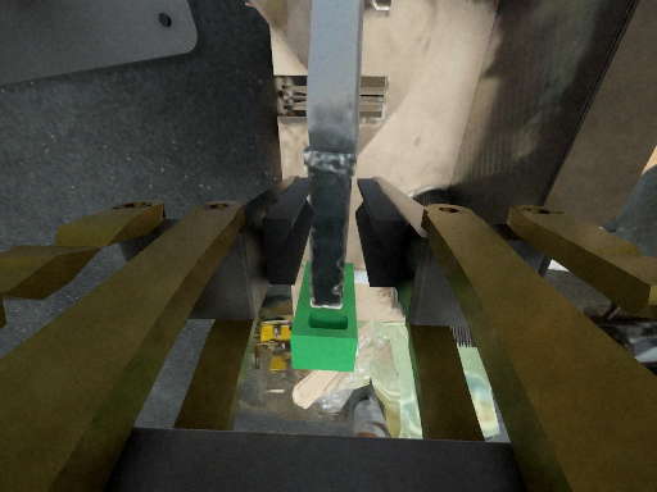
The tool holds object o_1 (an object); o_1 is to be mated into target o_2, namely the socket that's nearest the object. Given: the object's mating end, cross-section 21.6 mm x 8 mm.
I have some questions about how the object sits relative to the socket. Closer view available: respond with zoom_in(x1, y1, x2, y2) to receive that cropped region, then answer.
zoom_in(270, 190, 420, 340)
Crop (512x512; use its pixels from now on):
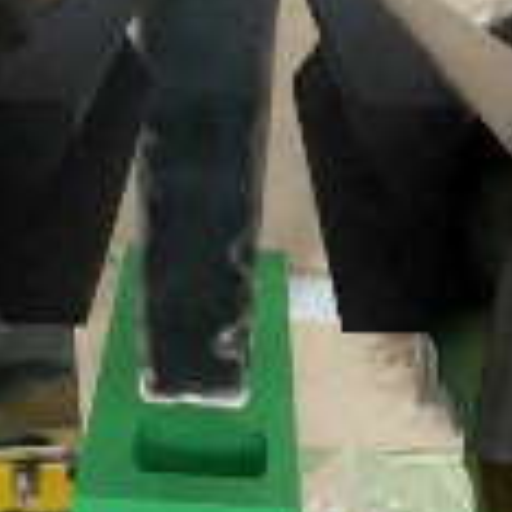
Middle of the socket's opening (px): (200, 448)
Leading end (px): (194, 396)
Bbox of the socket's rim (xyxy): [132, 420, 268, 479]
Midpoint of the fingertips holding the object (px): (224, 29)
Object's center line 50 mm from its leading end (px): (199, 183)
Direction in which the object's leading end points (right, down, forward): [-0.02, 0.85, 0.53]
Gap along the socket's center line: 10.9 mm
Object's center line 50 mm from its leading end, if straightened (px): (202, 180)
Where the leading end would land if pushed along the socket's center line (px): (192, 435)

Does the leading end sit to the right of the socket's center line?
No

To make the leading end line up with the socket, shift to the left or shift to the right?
Right

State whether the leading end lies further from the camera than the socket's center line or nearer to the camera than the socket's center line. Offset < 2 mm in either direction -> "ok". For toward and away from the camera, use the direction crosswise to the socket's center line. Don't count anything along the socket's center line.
Further

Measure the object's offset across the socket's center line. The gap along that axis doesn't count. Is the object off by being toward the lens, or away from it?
Away from the lens, 3.4 mm.

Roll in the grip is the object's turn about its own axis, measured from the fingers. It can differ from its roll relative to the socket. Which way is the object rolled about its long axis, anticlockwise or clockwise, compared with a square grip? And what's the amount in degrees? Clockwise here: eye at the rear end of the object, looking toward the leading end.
Clockwise, 2.8 degrees

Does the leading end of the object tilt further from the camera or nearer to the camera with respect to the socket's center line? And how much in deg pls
Further, 1.5 degrees

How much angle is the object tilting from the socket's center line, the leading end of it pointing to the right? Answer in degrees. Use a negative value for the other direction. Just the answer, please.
0.6

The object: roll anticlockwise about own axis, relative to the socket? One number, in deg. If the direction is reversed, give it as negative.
-1.8

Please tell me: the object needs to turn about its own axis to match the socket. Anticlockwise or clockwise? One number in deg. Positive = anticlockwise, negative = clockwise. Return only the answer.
1.8
